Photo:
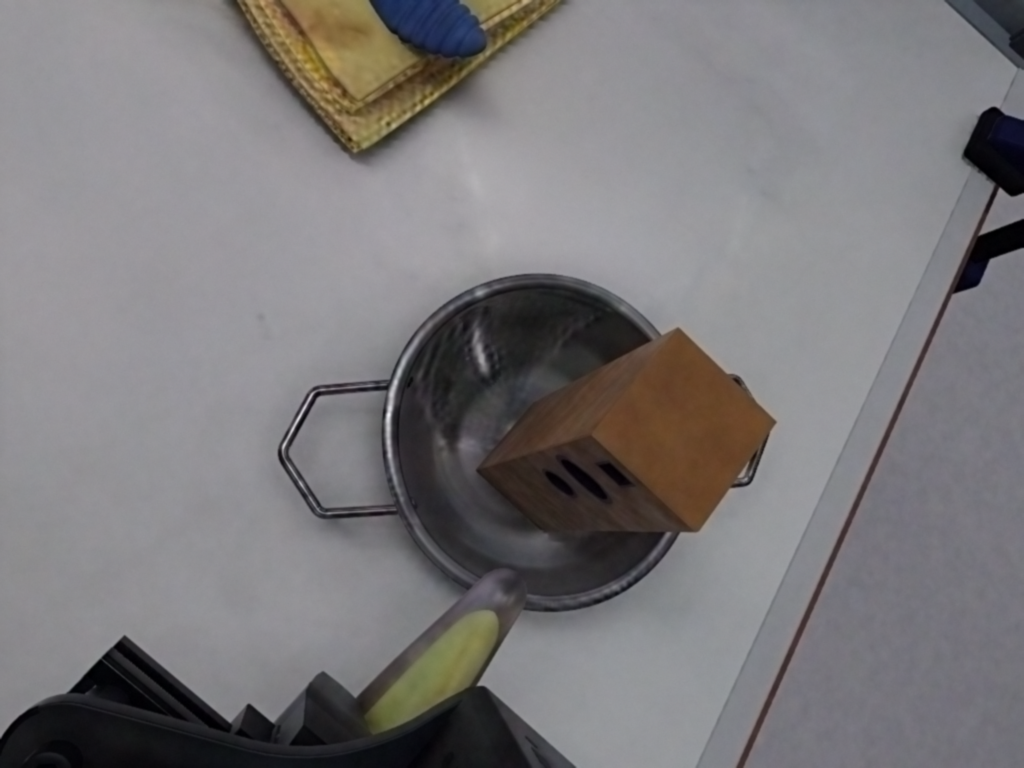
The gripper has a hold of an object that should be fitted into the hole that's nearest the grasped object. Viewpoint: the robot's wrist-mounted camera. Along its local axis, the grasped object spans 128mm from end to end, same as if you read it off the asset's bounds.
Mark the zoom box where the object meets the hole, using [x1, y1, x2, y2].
[370, 370, 730, 730]
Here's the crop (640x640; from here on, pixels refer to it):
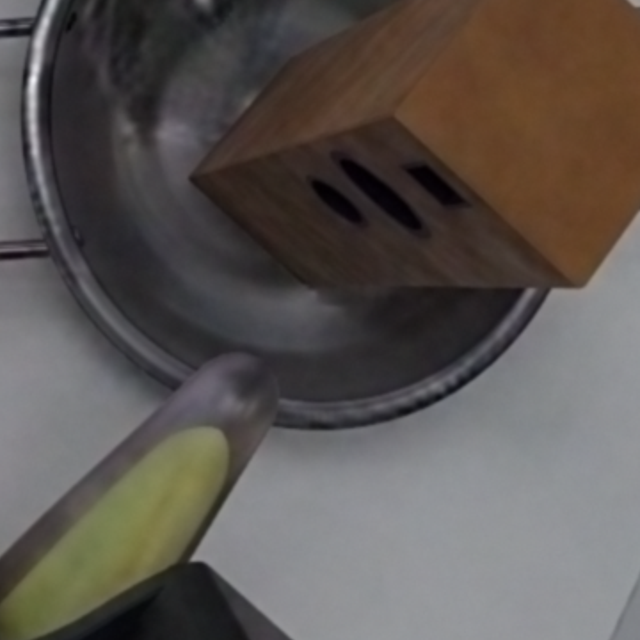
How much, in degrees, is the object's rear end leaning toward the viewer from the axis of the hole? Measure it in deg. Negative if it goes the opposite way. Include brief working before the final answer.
If it were straight, the object would be seen about 82° from end-on
It's seen about 86° from end-on
Its rear end leans 86 - 82 = 4° away from the viewer, so its leading end points toward the viewer
So: -4
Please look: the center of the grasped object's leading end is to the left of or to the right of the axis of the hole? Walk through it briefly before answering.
Leading end at (266, 362), hole at (381, 194)
Gap along the axis ≈ 25.9 mm
Pushed straight in, it lands at (396, 197)
Its miss has a component of 13.5 px to the right
Scale that way ≈ 8.04 px/mm
Offset = 13.5 / 8.04 = 1.7 mm
So: right
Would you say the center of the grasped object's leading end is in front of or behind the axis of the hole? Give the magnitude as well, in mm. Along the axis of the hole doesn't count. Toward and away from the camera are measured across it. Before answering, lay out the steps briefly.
Leading end at (266, 362), hole at (381, 194)
Gap along the axis ≈ 25.9 mm
Pushed straight in, it lands at (396, 197)
Its miss has a component of 6.7 px toward the viewer
Scale that way ≈ 2.24 px/mm
Offset = 6.7 / 2.24 = 3.0 mm
So: in front, 3.0 mm
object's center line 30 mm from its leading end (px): (90, 564)
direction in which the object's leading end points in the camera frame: [0.67, -0.70, 0.24]
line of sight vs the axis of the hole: 74°
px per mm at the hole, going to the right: 8.0
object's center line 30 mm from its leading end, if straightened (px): (98, 574)
